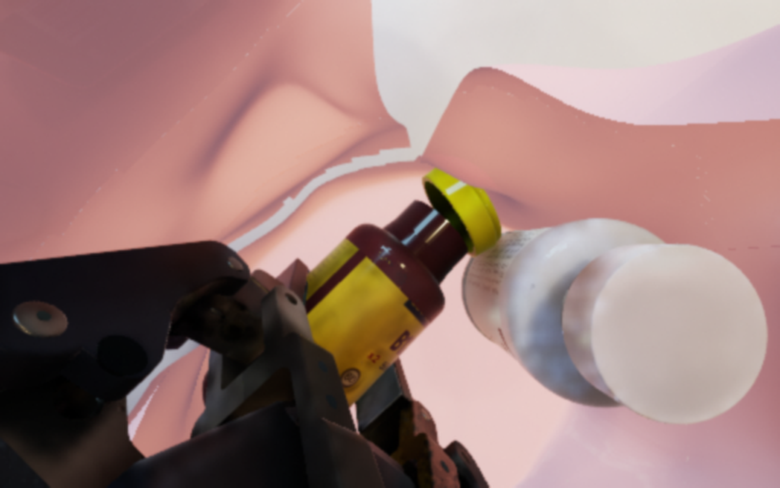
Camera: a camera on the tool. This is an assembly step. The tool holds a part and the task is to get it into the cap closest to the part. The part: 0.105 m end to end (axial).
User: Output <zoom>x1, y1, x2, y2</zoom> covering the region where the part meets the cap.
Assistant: <zoom>280, 160, 530, 410</zoom>
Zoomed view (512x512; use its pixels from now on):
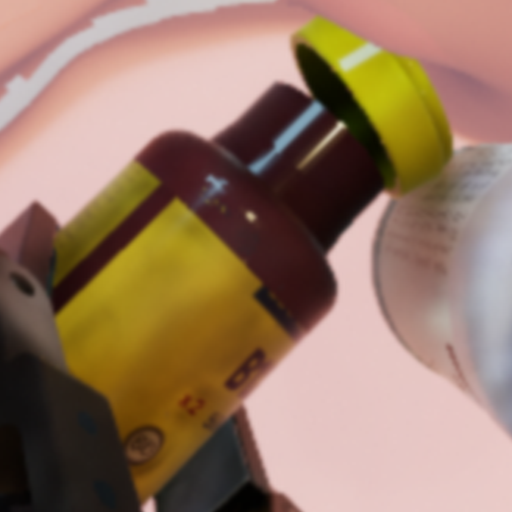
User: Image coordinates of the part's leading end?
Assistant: (326, 138)
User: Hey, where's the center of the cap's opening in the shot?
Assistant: (343, 117)
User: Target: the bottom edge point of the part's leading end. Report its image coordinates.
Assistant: (380, 193)
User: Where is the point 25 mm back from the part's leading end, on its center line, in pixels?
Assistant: (239, 225)
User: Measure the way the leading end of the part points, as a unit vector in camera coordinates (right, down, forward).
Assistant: [0.71, -0.70, 0.13]
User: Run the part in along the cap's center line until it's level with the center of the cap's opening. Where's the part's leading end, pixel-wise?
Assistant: (348, 124)
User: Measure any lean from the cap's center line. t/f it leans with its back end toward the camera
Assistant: true
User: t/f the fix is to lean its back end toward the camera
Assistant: false
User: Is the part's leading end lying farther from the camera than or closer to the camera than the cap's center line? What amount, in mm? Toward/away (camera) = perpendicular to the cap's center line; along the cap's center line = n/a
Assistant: Unclear from this view: somewhere between 10 mm closer and 4 mm farther. I'd look again from closer, or from another side.
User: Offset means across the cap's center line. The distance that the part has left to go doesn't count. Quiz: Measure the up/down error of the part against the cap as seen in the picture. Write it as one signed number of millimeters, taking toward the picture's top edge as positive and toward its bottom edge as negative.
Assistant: -2 mm
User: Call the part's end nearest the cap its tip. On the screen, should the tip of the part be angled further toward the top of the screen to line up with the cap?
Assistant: No
